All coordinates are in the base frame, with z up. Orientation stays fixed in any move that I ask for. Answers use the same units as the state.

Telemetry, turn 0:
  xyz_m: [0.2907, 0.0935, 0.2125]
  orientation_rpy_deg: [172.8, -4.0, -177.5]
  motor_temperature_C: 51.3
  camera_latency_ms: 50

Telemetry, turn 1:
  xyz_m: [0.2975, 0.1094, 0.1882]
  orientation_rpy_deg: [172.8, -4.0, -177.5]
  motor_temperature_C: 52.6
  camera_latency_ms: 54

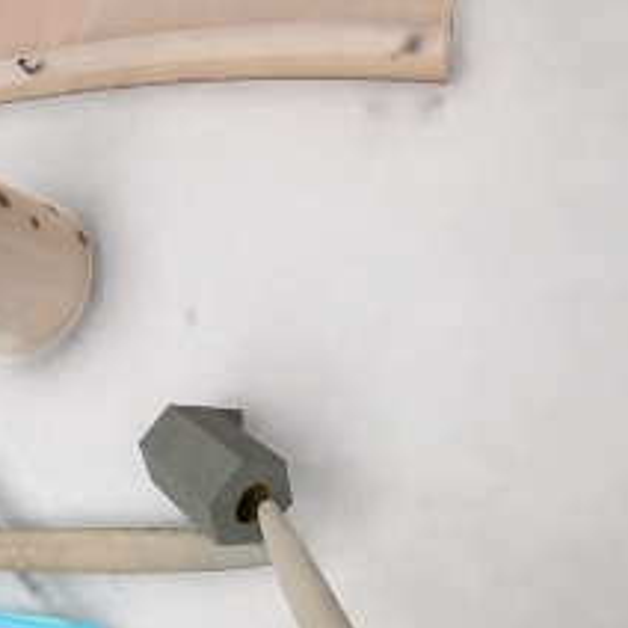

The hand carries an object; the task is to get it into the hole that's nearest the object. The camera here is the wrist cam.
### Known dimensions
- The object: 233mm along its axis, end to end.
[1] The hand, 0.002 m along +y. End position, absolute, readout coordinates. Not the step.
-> [0.2975, 0.1114, 0.1882]

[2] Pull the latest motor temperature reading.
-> 52.6 C
